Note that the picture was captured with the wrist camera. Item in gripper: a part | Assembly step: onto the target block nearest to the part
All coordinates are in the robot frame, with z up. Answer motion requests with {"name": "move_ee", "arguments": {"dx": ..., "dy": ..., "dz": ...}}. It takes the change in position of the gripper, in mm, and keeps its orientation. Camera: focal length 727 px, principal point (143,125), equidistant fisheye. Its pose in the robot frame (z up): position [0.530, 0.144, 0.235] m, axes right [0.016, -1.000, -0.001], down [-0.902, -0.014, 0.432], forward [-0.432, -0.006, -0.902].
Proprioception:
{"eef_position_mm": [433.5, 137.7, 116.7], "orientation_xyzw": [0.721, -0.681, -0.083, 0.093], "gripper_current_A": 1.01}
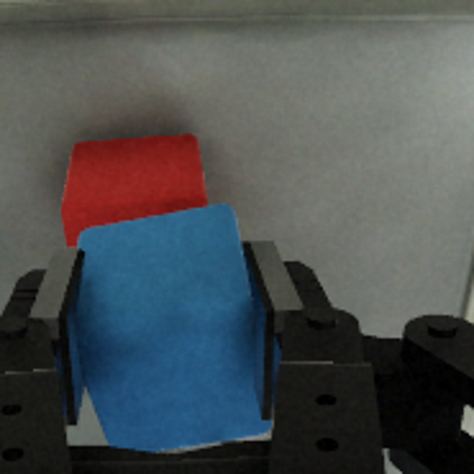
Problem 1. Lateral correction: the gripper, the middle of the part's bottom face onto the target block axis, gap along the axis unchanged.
{"name": "move_ee", "arguments": {"dx": -8.8, "dy": 7.1, "dz": 0.0}}
